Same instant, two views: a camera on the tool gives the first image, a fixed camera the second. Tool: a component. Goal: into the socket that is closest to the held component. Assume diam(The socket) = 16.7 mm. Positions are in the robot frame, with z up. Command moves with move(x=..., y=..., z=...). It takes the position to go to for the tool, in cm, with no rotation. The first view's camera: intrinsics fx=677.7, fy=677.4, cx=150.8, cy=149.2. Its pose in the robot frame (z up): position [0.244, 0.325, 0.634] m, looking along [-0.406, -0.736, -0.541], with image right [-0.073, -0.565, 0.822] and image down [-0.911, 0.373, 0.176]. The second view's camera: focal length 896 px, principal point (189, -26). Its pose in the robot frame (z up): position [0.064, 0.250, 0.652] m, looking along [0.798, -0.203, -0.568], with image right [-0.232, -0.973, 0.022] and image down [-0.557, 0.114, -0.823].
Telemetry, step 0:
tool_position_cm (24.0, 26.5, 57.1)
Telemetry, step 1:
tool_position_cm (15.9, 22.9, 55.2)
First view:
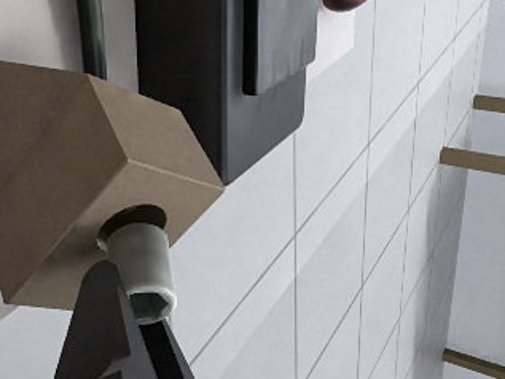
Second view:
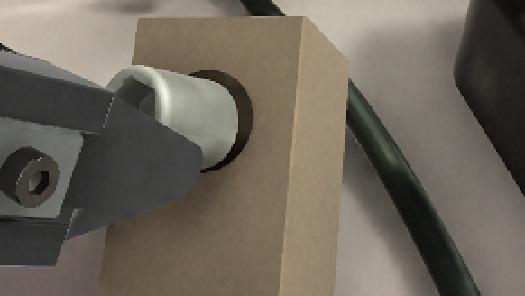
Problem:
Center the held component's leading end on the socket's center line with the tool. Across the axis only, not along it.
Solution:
move(x=16.1, y=23.0, z=55.2)
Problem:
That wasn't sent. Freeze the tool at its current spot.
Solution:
move(x=15.9, y=22.9, z=55.2)
